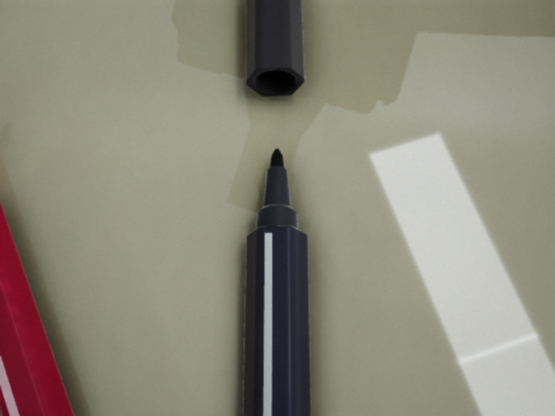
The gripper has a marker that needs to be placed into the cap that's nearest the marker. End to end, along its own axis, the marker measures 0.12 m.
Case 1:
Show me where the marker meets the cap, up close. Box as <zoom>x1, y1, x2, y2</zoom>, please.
<zoom>110, 20, 420, 330</zoom>
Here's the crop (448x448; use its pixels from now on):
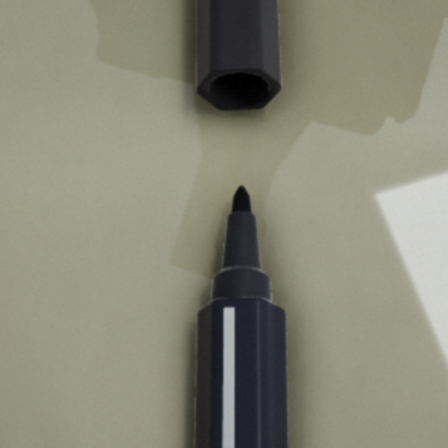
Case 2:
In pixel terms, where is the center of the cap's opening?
(238, 90)
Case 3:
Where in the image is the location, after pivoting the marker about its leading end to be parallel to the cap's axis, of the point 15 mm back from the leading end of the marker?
(243, 291)
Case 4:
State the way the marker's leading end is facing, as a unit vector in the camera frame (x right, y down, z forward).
[0.00, -0.92, 0.38]
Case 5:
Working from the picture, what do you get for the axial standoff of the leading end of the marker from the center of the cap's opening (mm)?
13.2
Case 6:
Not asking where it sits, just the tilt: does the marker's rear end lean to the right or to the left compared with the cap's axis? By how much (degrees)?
1° left
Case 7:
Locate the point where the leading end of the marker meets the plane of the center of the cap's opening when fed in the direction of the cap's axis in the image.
(239, 100)
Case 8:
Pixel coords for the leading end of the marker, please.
(241, 185)
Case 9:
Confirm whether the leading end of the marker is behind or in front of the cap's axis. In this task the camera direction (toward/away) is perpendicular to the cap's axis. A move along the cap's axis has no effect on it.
behind
